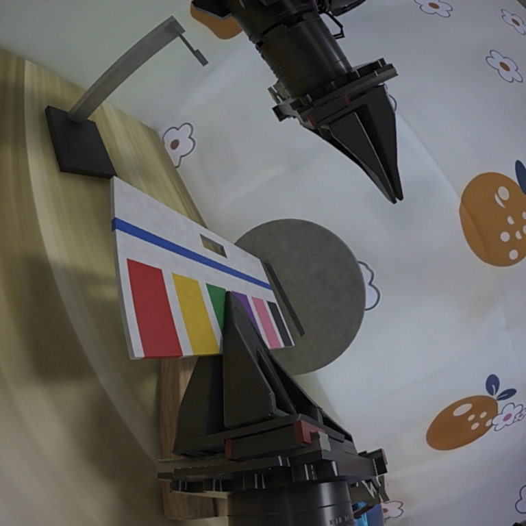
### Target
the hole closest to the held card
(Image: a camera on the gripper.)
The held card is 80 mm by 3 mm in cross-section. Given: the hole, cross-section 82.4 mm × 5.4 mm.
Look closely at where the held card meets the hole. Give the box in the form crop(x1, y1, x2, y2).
crop(50, 200, 320, 470)
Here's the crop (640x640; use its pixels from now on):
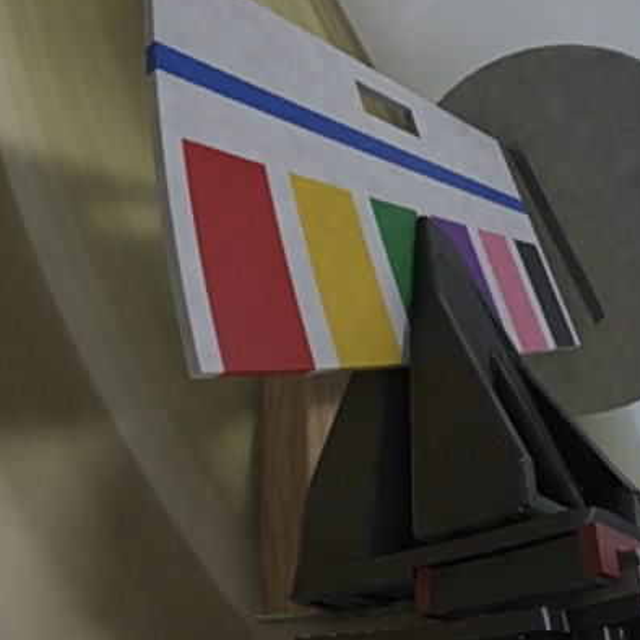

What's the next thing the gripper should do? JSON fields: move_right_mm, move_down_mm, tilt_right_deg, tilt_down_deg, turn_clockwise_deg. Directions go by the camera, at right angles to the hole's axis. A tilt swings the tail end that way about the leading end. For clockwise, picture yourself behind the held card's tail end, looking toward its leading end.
{"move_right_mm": -1.7, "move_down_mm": -2.2, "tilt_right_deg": 6, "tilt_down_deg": 8, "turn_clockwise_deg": -1}

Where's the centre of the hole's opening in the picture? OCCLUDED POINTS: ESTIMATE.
(555, 231)

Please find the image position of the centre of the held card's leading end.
(533, 240)

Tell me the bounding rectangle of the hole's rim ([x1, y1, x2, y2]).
[505, 139, 607, 325]

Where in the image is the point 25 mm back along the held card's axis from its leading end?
(502, 231)

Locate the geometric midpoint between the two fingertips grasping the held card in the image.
(443, 251)

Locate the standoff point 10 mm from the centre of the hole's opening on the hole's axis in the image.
(549, 231)

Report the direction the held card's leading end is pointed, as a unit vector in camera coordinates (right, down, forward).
[0.42, 0.24, 0.88]

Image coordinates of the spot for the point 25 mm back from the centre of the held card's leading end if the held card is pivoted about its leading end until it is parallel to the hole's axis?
(509, 242)

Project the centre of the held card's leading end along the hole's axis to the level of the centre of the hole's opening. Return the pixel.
(559, 236)
